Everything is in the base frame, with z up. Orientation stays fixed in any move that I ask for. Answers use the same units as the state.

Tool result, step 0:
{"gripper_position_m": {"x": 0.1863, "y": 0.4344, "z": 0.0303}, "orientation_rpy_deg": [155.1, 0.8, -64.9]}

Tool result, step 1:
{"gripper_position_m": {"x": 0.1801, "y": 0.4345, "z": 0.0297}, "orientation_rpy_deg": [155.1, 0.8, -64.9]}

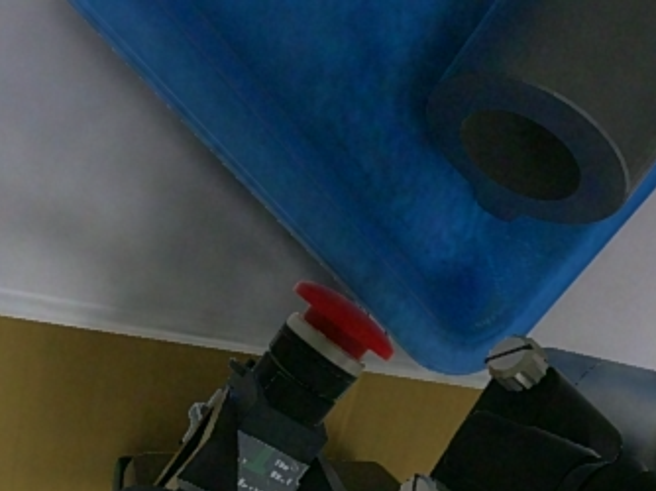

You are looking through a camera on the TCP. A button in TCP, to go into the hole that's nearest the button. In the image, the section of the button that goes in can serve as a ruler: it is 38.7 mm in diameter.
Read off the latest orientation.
[155.1, 0.8, -64.9]

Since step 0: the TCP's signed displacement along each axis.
{"x": -0.0062, "y": 0.0001, "z": -0.0006}
